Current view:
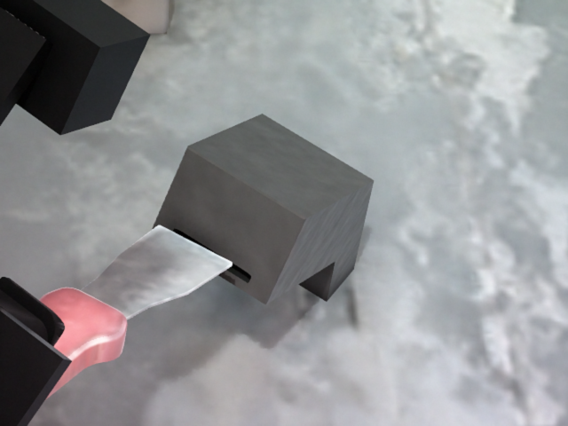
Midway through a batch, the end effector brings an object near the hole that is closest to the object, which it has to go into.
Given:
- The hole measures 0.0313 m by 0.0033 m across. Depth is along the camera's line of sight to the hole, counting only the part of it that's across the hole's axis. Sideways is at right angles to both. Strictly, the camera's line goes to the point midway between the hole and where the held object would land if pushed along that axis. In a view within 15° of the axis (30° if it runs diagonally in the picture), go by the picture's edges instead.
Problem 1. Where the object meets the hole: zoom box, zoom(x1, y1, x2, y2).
zoom(30, 116, 340, 426)
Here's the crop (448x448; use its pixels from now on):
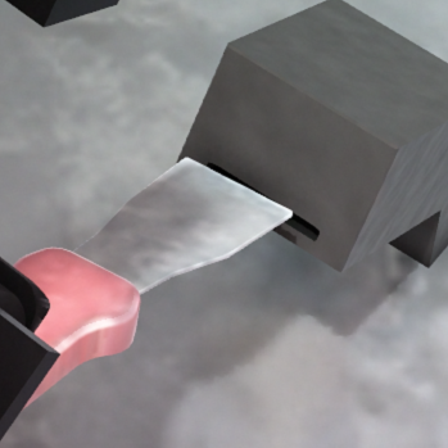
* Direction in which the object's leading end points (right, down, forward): [0.49, -0.35, 0.79]
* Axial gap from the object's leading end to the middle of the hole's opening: 0.014 m
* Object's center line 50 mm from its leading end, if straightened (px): [131, 242]

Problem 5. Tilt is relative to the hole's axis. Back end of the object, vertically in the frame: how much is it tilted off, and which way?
4°, down

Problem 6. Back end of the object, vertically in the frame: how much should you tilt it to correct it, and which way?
4°, up

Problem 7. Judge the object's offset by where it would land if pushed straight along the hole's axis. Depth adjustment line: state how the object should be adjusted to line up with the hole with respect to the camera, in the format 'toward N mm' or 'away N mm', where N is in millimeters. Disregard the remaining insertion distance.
away 5 mm

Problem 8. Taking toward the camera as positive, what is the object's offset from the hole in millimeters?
5 mm
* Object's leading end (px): [240, 185]

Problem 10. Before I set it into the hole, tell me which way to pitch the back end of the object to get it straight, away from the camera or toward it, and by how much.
Toward the camera by 9°

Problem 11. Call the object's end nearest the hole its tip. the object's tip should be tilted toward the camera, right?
no
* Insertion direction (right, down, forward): [0.41, -0.23, 0.88]
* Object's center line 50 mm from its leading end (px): [114, 272]
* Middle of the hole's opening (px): [261, 200]
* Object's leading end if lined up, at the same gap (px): [233, 216]

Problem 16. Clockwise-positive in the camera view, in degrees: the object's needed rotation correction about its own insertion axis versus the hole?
7°
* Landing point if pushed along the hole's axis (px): [268, 170]
